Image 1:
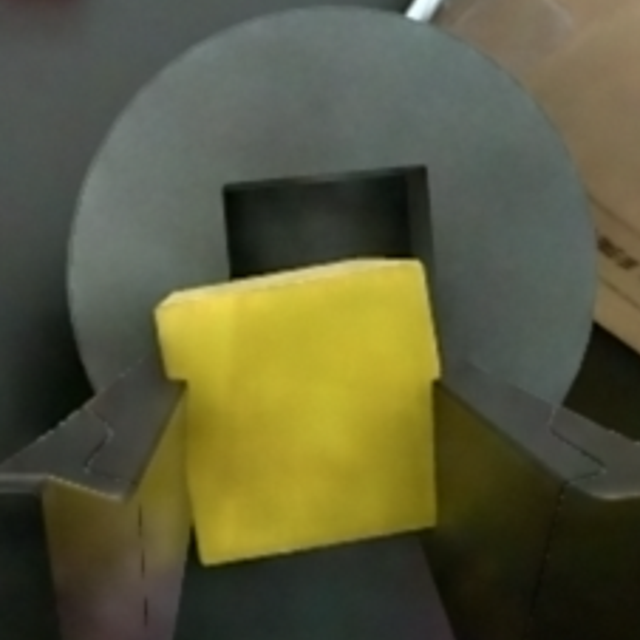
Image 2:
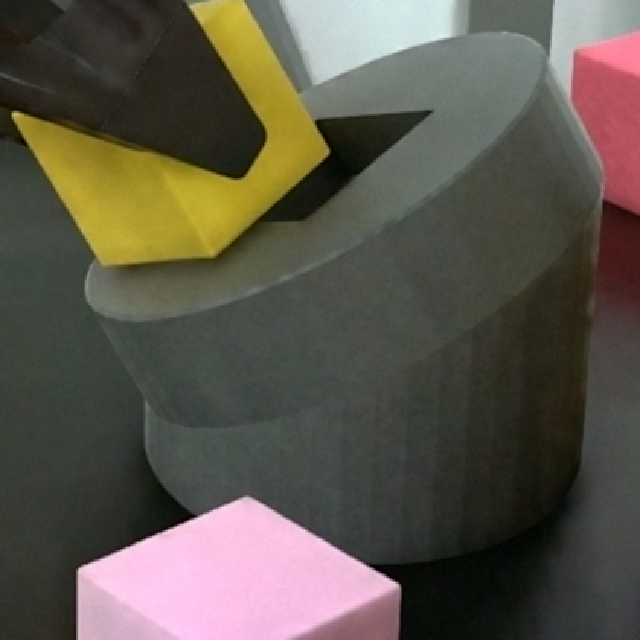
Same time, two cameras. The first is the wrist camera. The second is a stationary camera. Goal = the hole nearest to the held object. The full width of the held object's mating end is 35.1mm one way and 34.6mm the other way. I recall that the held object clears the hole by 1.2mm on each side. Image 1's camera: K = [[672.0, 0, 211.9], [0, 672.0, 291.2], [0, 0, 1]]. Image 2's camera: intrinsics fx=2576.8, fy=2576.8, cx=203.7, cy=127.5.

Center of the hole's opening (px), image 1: (332, 275)
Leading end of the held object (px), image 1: (282, 369)
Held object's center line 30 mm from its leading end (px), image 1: (303, 407)
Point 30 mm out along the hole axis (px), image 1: (372, 278)
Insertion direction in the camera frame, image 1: [0.00, -0.04, 1.00]
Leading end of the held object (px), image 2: (217, 212)
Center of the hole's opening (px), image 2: (310, 167)
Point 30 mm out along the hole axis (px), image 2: (235, 31)
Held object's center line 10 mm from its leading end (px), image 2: (190, 168)
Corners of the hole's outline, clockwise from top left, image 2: (187, 224), (317, 118), (437, 109), (303, 221)
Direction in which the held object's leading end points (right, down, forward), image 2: [0.49, 0.83, 0.27]
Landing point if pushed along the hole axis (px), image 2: (219, 216)
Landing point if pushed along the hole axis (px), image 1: (282, 368)
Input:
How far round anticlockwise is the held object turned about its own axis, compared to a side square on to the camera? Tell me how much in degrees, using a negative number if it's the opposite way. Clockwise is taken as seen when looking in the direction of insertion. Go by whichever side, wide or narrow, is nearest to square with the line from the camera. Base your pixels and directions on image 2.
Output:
34
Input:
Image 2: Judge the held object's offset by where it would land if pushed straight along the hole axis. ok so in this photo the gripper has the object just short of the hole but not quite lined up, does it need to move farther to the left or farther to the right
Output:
farther to the right
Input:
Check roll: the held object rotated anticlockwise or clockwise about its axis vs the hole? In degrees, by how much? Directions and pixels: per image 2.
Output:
Anticlockwise, 5°
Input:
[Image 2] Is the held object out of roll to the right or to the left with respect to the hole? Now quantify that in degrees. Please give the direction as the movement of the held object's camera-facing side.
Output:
Right, 5°
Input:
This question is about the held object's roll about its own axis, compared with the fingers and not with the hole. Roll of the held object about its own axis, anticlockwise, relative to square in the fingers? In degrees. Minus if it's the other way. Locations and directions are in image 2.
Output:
10
